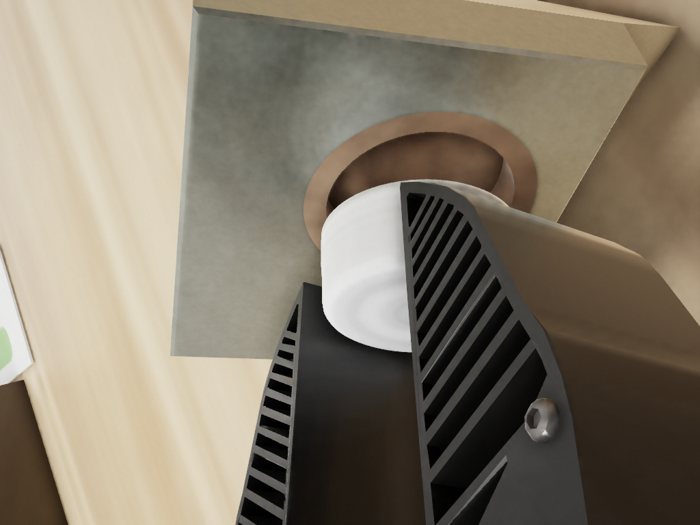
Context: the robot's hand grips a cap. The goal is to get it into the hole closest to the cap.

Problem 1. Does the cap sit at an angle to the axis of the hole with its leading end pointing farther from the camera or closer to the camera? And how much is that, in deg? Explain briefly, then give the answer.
Leading end at [419, 238]
10 mm back along its center line: [421, 293]
If it were straight, that would be at [429, 287]
The difference has a component of 5.3 px farther from the camera
At about 4.0 px/mm, that's 5.3 / 4.0 = 1.3 mm
Its tail end leans asin(1.3 / 10) = 7° that way, so its leading end points closer to the camera
Answer: Closer, 7 deg

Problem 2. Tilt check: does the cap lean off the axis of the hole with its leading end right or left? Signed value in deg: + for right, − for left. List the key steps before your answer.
Leading end at [419, 238]
10 mm back along its center line: [421, 293]
If it were straight, that would be at [429, 287]
The difference has a component of 9.3 px left
At about 6.62 px/mm, that's 9.3 / 6.62 = 1.4 mm
Its tail end leans asin(1.4 / 10) = 8° that way, so its leading end points right
Answer: 8

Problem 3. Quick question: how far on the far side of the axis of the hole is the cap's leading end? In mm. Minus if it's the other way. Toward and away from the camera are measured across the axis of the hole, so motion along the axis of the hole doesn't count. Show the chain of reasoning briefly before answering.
Leading end at [419, 238], hole at [420, 205]
Gap along the axis ≈ 9.2 mm
Pushed straight in, it lands at [410, 197]
Its miss has a component of 10.0 px closer to the camera
Scale that way ≈ 4.12 px/mm
Offset = 10.0 / 4.12 = 2.4 mm
Answer: -2.4
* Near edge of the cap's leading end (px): [403, 179]
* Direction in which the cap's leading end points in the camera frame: [0.01, -0.86, 0.52]
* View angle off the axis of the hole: 47 deg
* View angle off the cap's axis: 57 deg
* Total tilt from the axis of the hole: 11 deg
